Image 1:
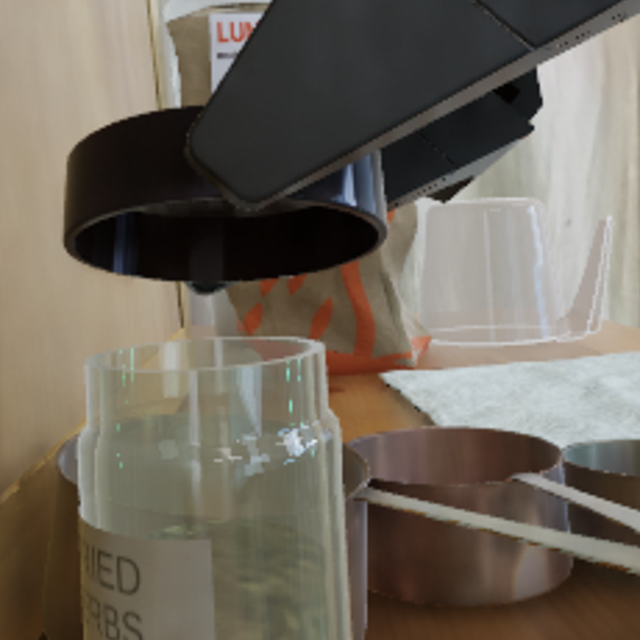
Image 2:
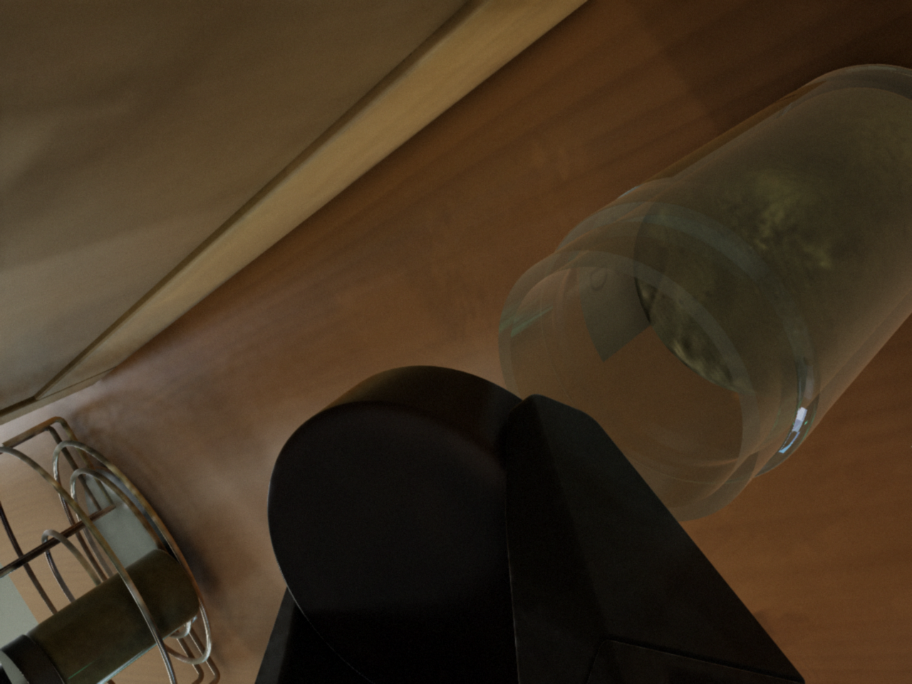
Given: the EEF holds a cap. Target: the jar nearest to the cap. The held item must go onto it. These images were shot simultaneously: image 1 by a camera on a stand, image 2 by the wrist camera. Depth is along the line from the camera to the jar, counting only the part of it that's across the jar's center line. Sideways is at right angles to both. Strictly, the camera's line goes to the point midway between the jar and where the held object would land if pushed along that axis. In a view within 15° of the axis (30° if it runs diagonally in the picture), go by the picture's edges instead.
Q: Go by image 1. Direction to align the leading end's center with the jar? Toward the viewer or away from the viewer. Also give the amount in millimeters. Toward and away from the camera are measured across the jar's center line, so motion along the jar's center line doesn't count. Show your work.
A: Image 1: leading end at (226, 247), jar at (205, 352)
Image 2: leading end at (454, 520), jar at (616, 391)
Let g be the gap along the axis, d the offset away from image 1's camera, and s the offset to the right in image 1
s ≈ 3.8 mm
In image 1 it looks 13.9 mm out along the axis: 0.99 g + 0.13 d = 13.9
In image 2 it looks 26.9 mm out along the axis: 0.71 g - 0.69 d + 0.15 s = 26.9
Solving: g = 16.8 mm, d = -20.9 mm
Answer: 20.9 mm away

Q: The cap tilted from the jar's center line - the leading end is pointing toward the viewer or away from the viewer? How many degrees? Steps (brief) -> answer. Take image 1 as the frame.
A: If it were straight, the cap would be seen about 89° from end-on
It's seen about 105° from end-on
Its rear end leans 105 - 89 = 16° away from the viewer, so its leading end points toward the viewer
Answer: 16° toward

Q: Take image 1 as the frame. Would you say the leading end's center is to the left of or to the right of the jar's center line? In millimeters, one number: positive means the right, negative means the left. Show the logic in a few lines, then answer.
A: Leading end at (226, 247), jar at (205, 352)
Gap along the axis ≈ 16.8 mm
Pushed straight on, it lands at (233, 371)
Its miss has a component of 26.1 px to the right
Scale that way ≈ 6.8 px/mm
Offset = 26.1 / 6.8 = 3.8 mm
Answer: 3.8
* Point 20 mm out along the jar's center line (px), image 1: (199, 226)
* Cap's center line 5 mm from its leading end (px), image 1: (225, 212)
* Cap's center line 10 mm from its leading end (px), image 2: (416, 561)
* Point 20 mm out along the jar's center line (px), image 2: (518, 474)
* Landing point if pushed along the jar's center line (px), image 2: (531, 455)
